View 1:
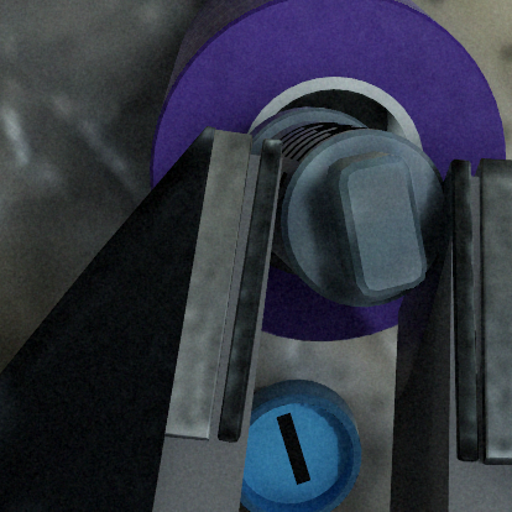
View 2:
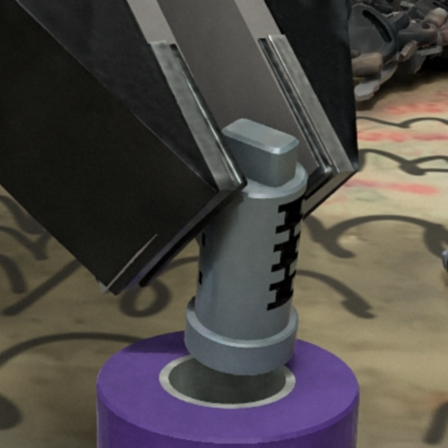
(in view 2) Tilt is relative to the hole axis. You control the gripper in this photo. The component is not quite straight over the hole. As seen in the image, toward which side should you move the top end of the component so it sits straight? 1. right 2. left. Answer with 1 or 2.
2
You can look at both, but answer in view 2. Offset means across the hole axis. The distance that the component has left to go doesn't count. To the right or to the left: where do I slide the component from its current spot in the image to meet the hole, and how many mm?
To the left, 1.5 mm
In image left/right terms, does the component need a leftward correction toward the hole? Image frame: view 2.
Yes
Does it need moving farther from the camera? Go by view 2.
No.
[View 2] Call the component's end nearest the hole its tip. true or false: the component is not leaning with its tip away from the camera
false
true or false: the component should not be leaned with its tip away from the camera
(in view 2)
true
